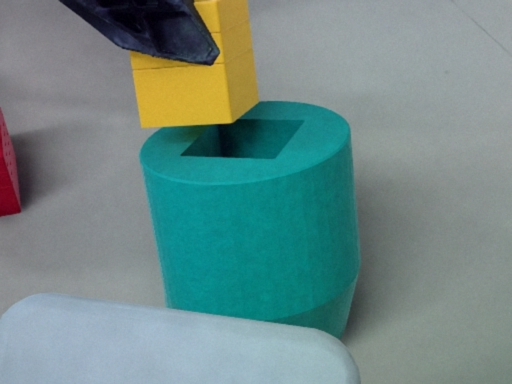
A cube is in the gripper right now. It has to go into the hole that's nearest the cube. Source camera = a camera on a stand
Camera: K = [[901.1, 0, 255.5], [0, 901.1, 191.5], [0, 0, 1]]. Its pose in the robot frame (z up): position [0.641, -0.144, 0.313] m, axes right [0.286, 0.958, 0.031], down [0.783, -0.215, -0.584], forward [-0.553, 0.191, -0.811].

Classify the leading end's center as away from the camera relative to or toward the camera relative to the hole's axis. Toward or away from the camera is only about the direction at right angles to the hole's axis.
away
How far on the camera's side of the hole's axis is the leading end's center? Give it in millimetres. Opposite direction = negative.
-5.4
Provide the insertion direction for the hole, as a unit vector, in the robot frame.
[0.50, 0.00, -0.86]
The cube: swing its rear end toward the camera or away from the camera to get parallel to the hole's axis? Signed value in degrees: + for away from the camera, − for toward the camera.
-8
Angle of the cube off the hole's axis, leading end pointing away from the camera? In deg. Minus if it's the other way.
-8
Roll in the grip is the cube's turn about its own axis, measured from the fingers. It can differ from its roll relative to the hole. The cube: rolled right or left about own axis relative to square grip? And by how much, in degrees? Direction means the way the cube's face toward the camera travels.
left, 1°
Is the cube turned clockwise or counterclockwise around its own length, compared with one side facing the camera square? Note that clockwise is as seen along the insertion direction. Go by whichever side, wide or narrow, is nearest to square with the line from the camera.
clockwise
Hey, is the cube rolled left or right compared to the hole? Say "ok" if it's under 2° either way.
right
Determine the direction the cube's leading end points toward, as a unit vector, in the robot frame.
[0.62, -0.04, -0.78]
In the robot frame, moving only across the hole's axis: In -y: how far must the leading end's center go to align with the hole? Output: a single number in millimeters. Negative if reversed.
-11.8
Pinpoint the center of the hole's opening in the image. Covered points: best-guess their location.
[244, 137]
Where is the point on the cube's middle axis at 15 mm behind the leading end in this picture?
[195, 70]
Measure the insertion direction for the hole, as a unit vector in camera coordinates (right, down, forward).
[0.12, 0.90, 0.42]
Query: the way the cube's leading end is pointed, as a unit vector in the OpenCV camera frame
[0.12, 0.95, 0.28]
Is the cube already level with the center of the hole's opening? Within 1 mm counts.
no
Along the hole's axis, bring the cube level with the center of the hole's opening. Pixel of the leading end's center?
[205, 137]
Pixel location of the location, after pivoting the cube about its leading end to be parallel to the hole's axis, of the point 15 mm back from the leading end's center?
[195, 72]
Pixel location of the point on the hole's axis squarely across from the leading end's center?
[241, 114]
